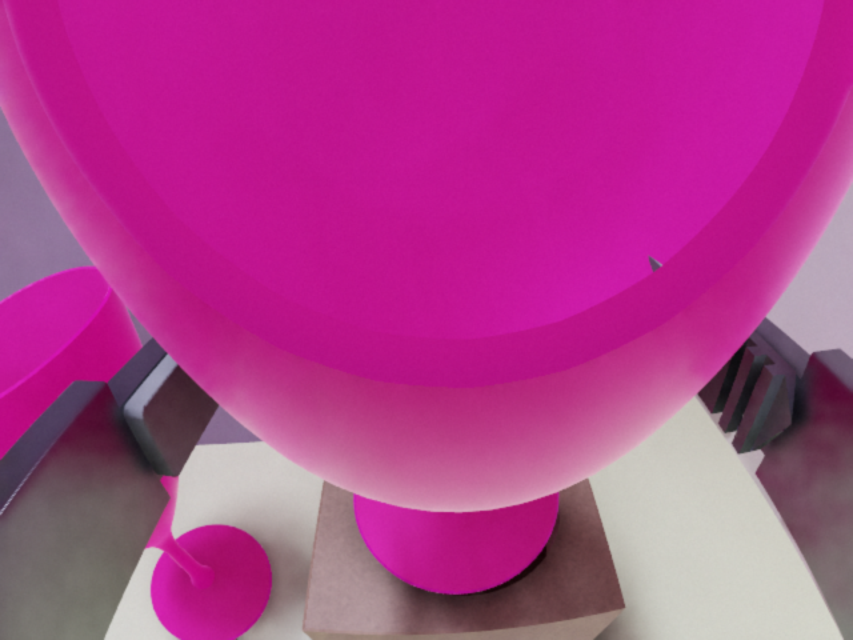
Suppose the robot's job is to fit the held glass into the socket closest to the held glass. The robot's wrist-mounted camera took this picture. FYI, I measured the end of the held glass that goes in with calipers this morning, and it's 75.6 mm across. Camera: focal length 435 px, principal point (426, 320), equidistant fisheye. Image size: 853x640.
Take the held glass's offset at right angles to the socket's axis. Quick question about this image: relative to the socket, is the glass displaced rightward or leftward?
It's displaced leftward.
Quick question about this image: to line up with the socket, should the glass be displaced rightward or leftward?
It should be displaced rightward.
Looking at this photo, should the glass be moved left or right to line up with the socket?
It should be moved right.
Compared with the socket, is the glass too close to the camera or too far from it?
Too close
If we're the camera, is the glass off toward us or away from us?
toward us
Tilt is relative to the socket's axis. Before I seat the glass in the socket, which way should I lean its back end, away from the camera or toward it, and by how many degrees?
Away from the camera, by 15.4 degrees.
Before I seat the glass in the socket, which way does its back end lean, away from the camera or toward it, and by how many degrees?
Toward the camera, by 15.4 degrees.
